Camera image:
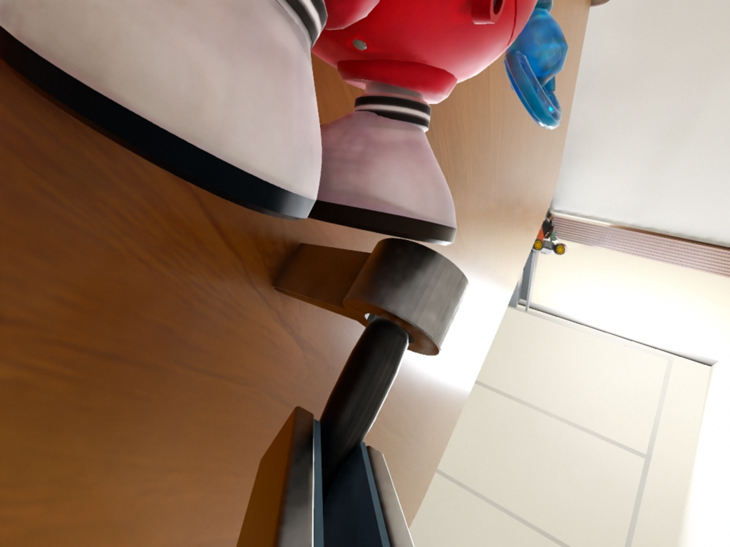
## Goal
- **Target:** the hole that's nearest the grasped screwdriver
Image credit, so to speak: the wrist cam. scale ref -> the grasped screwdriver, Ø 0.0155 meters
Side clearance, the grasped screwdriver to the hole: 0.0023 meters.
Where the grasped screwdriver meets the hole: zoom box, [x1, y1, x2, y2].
[220, 247, 520, 547]
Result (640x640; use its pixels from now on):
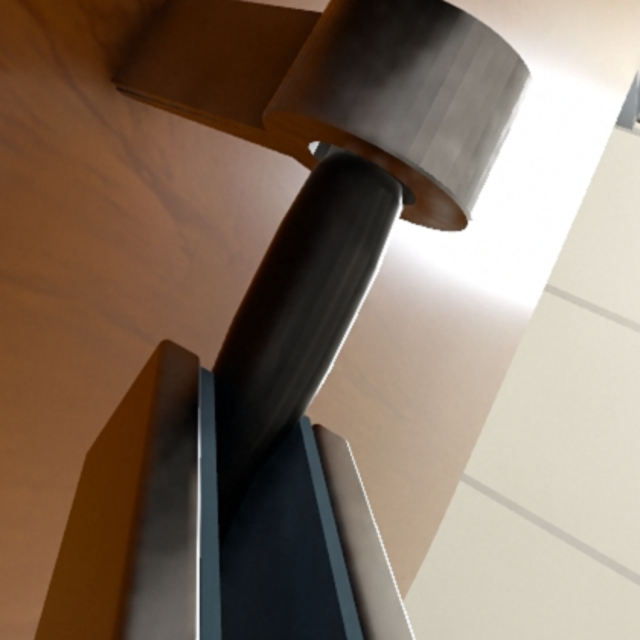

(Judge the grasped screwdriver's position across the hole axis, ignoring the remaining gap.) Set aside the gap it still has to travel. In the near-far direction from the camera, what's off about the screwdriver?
It's too near the camera.

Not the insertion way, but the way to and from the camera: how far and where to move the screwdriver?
13.7 mm farther from the camera

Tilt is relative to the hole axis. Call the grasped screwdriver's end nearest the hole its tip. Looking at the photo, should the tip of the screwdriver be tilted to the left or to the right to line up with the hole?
To the right.

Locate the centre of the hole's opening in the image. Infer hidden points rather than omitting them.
[361, 174]

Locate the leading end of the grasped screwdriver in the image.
[369, 164]

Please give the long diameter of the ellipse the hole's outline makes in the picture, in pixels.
121 px

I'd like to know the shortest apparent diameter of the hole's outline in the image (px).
29 px

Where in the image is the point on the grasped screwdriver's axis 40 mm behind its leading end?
[241, 424]

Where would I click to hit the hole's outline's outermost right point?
[416, 203]

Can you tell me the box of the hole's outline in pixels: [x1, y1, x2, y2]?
[309, 142, 416, 205]

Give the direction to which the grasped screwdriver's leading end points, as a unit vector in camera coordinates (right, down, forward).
[0.45, -0.83, 0.32]

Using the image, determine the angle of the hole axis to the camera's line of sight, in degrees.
76°

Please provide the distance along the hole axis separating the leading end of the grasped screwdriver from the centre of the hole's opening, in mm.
1.5 mm

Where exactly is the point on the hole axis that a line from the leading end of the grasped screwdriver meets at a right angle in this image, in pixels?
[357, 182]

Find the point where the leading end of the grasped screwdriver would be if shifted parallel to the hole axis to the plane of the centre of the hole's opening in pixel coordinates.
[374, 155]
